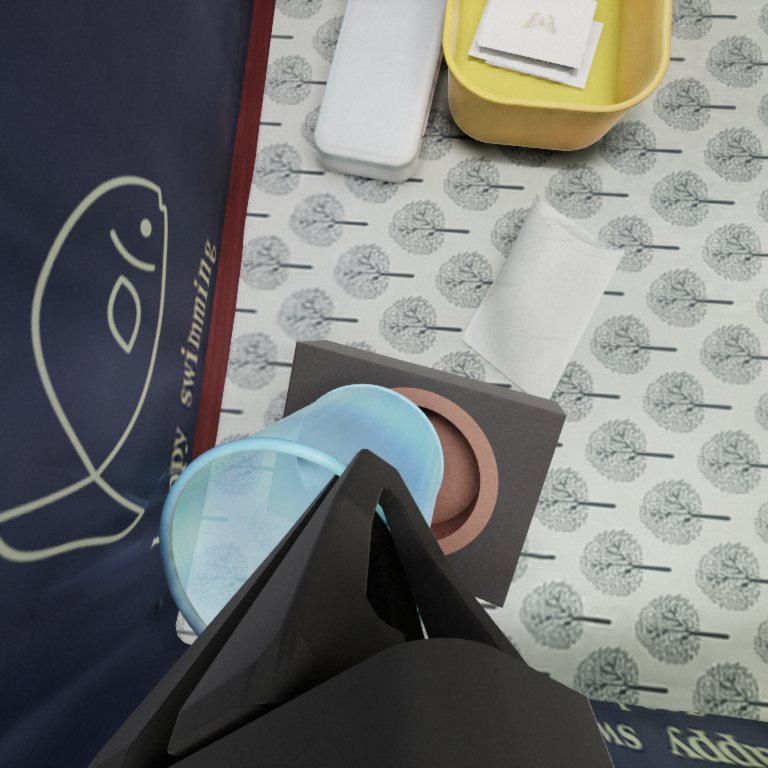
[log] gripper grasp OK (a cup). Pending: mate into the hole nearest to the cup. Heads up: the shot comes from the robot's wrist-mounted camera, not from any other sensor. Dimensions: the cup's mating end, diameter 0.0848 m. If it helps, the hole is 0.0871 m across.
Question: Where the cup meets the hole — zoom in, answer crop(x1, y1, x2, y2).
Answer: crop(210, 240, 590, 620)
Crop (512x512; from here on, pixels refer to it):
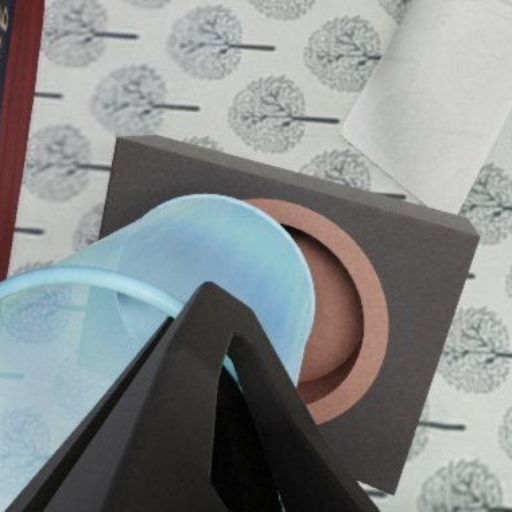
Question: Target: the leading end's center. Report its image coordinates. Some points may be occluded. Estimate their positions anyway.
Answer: (211, 294)
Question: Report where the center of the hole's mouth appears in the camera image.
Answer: (264, 316)
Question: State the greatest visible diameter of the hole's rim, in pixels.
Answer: 198 px
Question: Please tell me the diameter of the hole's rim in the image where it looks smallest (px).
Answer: 178 px
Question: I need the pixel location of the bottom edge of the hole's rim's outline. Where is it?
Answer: (263, 407)
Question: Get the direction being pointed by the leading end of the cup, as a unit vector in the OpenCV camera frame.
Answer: [0.24, -0.20, 0.95]
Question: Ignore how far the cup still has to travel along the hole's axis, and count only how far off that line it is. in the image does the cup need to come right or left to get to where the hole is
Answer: right
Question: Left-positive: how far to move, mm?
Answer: -16.4 mm
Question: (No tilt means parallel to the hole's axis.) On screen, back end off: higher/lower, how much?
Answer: Lower, 4°
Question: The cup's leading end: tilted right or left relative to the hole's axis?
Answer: Left
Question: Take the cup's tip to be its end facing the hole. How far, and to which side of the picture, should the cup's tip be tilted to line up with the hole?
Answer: 3° to the right
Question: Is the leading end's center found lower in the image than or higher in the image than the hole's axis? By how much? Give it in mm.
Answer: Higher, 16.3 mm
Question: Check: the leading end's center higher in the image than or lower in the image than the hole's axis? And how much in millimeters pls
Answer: Higher, 16.3 mm
